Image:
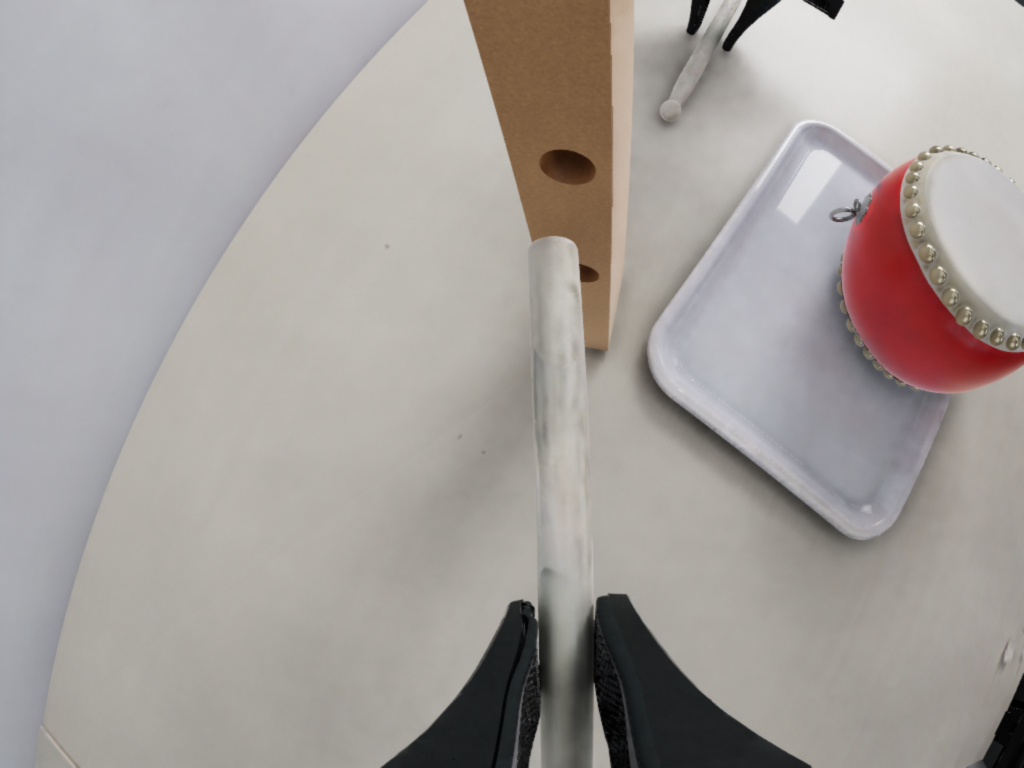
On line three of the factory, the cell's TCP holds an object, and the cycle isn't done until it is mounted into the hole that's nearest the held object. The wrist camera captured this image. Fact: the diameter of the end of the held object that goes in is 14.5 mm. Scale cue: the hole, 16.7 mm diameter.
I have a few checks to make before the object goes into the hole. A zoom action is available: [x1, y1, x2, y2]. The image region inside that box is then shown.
[360, 130, 690, 460]
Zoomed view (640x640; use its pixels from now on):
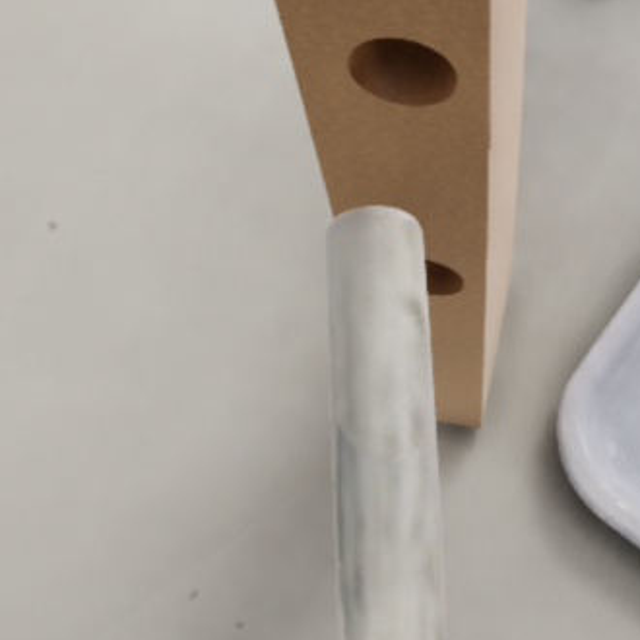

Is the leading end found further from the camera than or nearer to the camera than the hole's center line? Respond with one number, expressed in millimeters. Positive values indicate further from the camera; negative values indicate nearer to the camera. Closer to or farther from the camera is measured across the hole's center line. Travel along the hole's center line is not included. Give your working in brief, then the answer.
Leading end at [372, 221], hole at [402, 73]
Gap along the axis ≈ 21.1 mm
Pushed straight in, it lands at [400, 107]
Its miss has a component of 33.5 px further from the camera
Scale that way ≈ 3.7 px/mm
Offset = 33.5 / 3.7 = 9.1 mm
So: 9.1

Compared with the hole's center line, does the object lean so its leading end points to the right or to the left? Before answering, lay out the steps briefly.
Leading end at [372, 221]
50 mm back along its center line: [388, 561]
If it were straight, that would be at [291, 549]
The difference has a component of 97.7 px to the right
At about 7.45 px/mm, that's 97.7 / 7.45 = 13.1 mm
Its rear end leans asin(13.1 / 50) = 15° that way, so its leading end points to the left
So: Left
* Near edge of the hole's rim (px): [410, 40]
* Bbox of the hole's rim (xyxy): [347, 38, 458, 106]
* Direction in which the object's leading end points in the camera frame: [-0.02, -0.98, 0.18]
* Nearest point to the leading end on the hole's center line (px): [373, 190]
